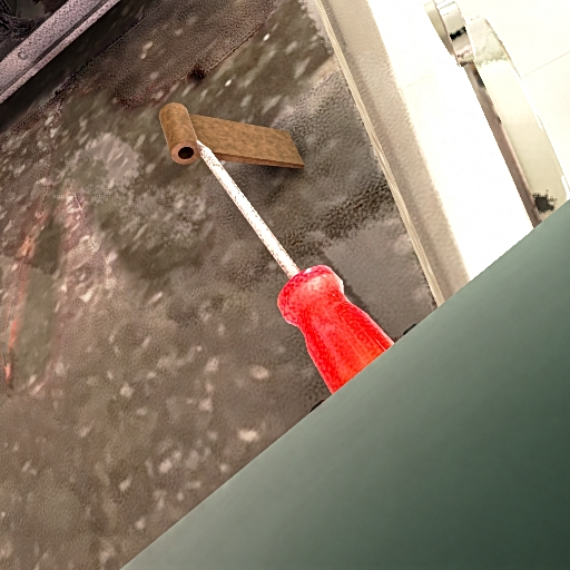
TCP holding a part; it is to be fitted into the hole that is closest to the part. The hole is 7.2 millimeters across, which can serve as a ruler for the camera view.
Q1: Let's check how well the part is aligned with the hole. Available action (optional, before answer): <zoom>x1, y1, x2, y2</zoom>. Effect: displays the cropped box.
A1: <zoom>120, 80, 240, 200</zoom>
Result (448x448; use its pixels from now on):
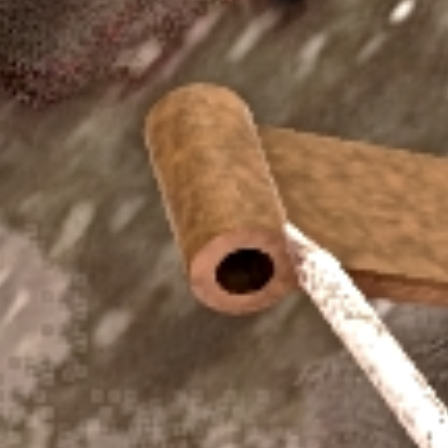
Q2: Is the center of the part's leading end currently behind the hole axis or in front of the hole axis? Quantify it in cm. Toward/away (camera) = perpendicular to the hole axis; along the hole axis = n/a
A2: 0.59 cm in front
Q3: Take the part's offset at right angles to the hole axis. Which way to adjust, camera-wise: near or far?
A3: Far.
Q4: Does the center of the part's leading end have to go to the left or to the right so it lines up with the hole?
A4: Left
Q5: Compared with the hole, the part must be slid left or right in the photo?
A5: Left
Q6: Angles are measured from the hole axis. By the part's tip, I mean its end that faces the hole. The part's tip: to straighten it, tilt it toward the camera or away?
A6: Toward, by 3°.
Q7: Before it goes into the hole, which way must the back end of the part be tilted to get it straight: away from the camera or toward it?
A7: The back end must be tilted 3° away from the camera.
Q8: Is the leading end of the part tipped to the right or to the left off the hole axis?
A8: Left
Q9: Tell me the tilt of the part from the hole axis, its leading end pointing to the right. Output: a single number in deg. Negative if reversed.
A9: -12
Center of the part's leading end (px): [286, 228]
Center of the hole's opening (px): [244, 271]
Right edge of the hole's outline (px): [274, 262]
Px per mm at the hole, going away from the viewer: 6.2
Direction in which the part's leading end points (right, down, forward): [-0.50, -0.71, 0.51]
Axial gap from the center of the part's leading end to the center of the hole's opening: 0.14 cm
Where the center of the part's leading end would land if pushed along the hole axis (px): [283, 221]
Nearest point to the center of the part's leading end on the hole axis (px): [247, 279]
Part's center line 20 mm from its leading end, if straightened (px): [327, 348]
